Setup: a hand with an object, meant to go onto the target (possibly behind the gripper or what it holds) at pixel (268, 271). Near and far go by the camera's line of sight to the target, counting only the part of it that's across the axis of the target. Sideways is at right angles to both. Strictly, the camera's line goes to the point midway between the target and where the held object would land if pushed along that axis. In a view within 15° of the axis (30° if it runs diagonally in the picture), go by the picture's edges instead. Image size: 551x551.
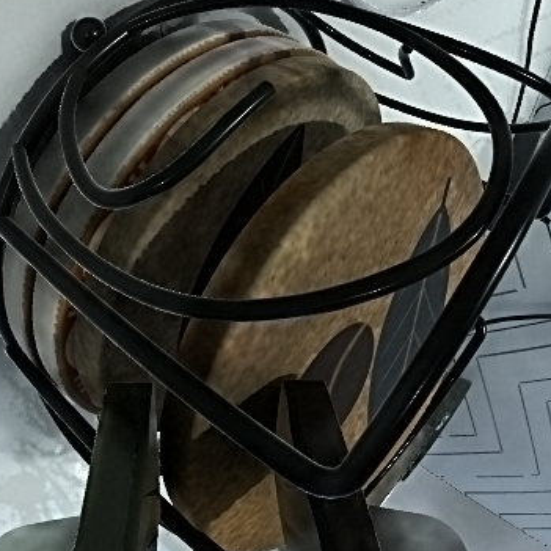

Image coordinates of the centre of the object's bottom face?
(347, 349)
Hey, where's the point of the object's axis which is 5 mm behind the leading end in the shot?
(366, 359)
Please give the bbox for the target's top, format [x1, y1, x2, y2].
[99, 69, 383, 435]
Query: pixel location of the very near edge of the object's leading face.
(211, 271)
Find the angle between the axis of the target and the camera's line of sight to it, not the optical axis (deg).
68°
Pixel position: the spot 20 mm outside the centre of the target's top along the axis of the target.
(337, 318)
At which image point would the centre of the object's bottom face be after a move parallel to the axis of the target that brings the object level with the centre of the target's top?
(256, 285)
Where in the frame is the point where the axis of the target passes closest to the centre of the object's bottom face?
(359, 334)
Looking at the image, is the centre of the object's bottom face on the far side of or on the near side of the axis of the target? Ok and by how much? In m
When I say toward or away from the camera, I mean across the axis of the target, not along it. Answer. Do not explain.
Near side, 0.0013 m
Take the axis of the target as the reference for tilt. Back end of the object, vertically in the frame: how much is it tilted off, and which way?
5°, up
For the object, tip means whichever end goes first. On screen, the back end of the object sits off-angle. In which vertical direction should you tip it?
Down
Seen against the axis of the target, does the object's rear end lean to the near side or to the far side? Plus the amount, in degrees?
Near side, 16°
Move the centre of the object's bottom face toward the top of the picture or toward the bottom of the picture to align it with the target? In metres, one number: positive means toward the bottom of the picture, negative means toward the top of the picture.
-0.0042
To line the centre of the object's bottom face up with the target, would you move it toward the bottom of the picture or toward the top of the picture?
Up
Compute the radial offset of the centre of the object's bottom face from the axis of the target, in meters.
0.0044 m
